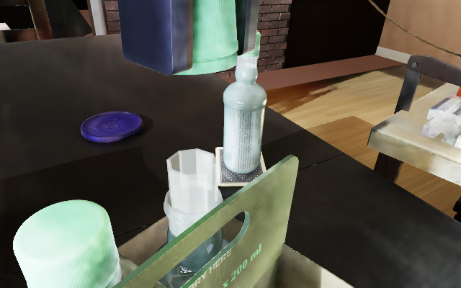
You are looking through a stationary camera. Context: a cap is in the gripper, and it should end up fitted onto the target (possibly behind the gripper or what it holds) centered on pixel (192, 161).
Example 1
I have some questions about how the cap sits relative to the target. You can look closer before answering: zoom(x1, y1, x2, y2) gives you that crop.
zoom(80, 0, 350, 270)
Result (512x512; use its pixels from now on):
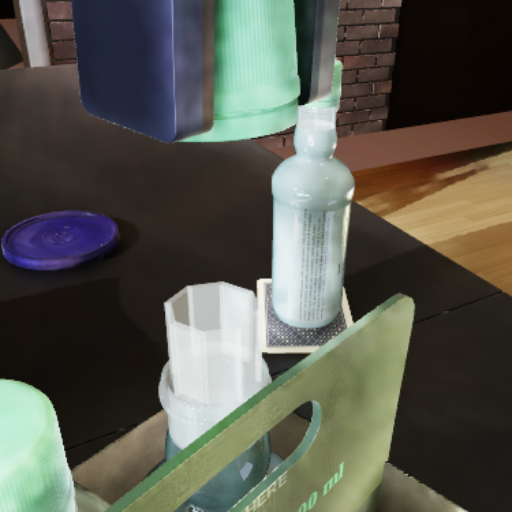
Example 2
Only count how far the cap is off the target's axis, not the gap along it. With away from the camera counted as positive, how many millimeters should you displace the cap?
4 mm
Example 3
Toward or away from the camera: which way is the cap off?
Toward the camera
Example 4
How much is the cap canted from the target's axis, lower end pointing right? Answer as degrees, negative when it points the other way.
4
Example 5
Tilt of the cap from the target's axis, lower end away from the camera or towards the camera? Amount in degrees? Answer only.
4° towards
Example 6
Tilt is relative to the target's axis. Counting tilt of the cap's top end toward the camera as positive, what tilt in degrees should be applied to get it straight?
4°
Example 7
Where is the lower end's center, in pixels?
[225, 123]
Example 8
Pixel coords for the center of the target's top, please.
[212, 306]
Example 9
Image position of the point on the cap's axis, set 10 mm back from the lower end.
[219, 62]
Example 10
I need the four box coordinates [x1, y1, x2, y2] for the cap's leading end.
[151, 108, 298, 142]
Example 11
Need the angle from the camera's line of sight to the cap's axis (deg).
78
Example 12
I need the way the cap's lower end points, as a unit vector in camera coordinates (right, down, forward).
[0.06, 0.89, 0.44]
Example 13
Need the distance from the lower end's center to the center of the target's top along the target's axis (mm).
40
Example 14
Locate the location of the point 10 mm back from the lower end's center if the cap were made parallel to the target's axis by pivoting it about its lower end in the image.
[224, 62]
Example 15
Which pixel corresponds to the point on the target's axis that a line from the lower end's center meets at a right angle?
[205, 116]
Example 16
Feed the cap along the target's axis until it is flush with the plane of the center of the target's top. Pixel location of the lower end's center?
[230, 318]
